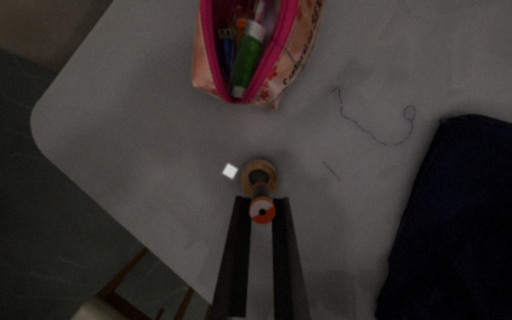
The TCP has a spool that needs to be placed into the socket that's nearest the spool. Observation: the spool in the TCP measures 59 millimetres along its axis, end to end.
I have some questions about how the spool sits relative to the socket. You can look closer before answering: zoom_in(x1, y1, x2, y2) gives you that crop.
zoom_in(210, 140, 310, 240)
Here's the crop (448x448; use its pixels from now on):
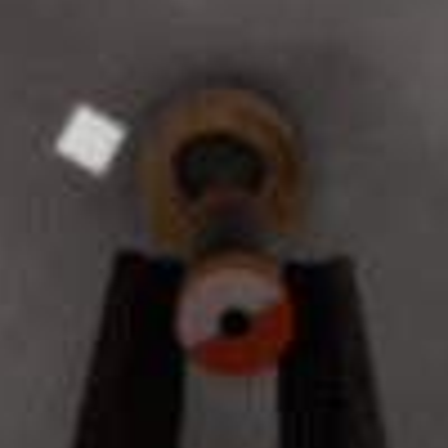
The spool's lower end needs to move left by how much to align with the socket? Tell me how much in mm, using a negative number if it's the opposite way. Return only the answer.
2.7
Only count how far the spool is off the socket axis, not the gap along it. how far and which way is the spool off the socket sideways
2.7 mm right
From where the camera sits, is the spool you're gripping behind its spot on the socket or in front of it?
Behind
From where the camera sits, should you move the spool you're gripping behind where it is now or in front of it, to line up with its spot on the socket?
In front
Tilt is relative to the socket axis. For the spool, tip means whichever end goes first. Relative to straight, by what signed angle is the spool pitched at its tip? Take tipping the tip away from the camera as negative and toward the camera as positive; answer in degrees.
-6°
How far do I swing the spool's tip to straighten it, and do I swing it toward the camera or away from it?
6°, toward the camera
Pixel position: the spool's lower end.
[227, 225]
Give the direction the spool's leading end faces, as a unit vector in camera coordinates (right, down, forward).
[0.01, -0.07, 1.00]
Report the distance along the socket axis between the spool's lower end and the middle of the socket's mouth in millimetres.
Hard to tell from this far: roughly 12 to 32 mm. A closer look would settle it.
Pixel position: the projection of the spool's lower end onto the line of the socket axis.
[215, 216]
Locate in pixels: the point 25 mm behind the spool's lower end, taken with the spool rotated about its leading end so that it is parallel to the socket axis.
[226, 269]
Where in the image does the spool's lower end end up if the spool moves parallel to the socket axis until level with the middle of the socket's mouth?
[228, 190]
